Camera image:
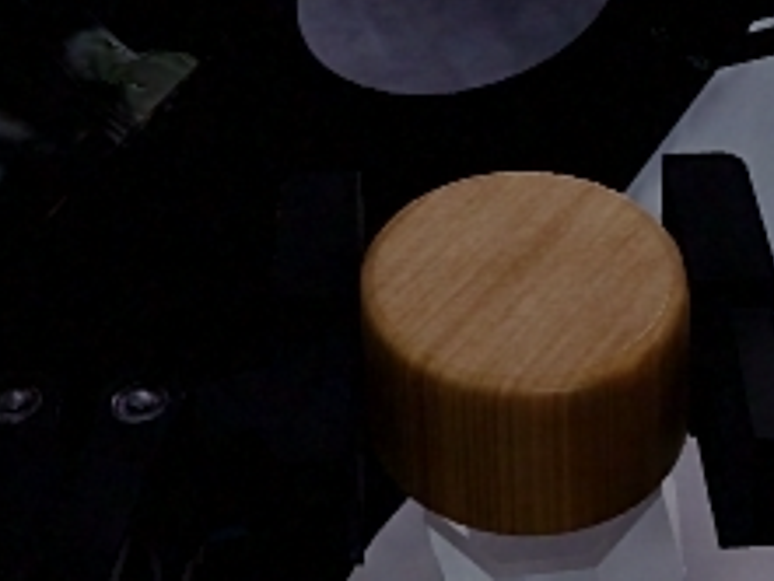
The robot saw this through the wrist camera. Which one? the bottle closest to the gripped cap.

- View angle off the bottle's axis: 36 degrees
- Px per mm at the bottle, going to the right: 10.5
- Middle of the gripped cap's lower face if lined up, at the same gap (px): [523, 408]
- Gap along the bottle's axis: 8.3 mm
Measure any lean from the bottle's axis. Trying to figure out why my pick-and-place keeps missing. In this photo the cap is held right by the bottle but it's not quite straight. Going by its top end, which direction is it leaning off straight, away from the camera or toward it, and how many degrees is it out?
Away from the camera, 6°
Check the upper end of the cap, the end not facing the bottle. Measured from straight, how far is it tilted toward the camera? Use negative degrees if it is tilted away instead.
-6°
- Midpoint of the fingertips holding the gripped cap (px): [515, 255]
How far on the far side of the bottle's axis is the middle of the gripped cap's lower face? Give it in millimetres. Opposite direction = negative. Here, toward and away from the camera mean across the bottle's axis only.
-0.3
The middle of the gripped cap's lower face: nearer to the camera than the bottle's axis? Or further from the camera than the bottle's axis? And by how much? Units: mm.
0.3 mm nearer
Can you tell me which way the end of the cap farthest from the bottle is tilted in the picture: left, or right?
Right
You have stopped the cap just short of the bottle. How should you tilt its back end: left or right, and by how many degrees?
Left, 12°
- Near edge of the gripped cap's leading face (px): [570, 536]
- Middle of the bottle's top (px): [540, 462]
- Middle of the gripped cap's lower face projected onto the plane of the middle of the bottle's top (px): [543, 464]
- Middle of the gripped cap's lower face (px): [526, 410]
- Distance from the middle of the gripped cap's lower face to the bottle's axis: 0.4 mm
